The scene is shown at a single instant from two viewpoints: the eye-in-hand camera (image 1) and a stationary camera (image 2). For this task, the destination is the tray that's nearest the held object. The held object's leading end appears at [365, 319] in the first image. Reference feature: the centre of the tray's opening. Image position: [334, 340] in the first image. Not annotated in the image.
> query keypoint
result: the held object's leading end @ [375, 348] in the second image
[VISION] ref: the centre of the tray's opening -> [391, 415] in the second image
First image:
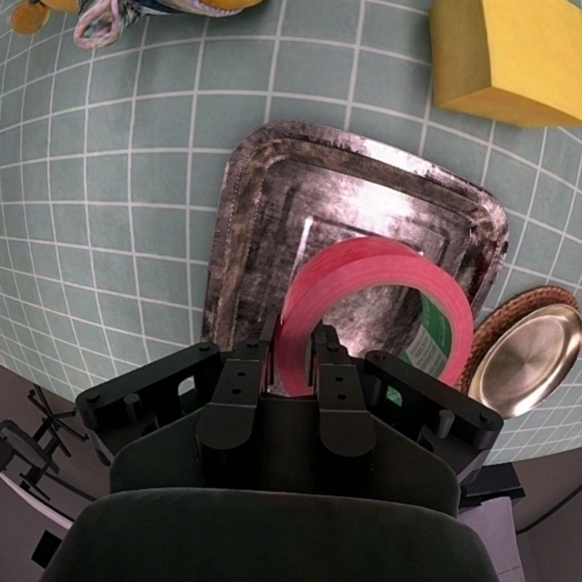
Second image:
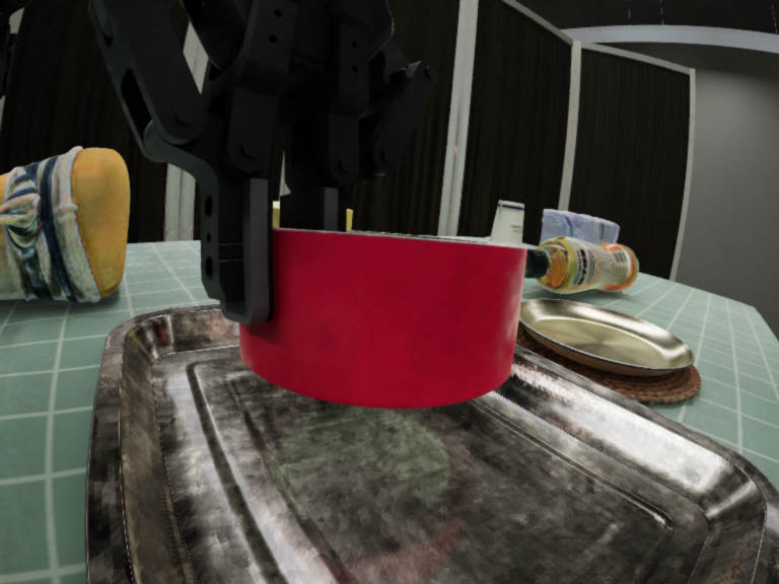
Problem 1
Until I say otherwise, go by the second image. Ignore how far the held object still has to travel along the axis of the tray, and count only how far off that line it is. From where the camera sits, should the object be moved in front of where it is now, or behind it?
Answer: in front
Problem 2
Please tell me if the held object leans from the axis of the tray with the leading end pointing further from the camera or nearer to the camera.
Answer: Nearer
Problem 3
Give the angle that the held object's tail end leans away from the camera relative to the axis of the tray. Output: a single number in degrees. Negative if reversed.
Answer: 6
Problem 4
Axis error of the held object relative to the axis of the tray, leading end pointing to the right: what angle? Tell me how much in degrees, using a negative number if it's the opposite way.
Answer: 2
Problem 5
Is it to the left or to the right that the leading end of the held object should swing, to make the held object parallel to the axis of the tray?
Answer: Left
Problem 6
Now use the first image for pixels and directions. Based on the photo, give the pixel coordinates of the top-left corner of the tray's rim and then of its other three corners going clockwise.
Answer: [249, 129], [507, 217], [375, 450], [206, 414]
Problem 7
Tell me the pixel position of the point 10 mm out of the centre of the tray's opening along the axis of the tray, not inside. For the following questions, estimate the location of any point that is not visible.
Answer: [335, 349]
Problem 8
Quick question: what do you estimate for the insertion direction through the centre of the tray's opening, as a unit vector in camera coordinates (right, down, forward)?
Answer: [0.09, -0.43, 0.90]
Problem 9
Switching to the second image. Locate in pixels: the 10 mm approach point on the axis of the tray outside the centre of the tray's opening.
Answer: [395, 389]
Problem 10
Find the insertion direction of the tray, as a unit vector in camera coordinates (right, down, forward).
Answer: [-0.11, 0.96, 0.26]
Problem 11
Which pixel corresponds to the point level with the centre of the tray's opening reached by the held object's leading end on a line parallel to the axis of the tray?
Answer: [372, 373]
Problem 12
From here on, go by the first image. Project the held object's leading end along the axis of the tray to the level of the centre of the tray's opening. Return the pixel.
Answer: [363, 310]
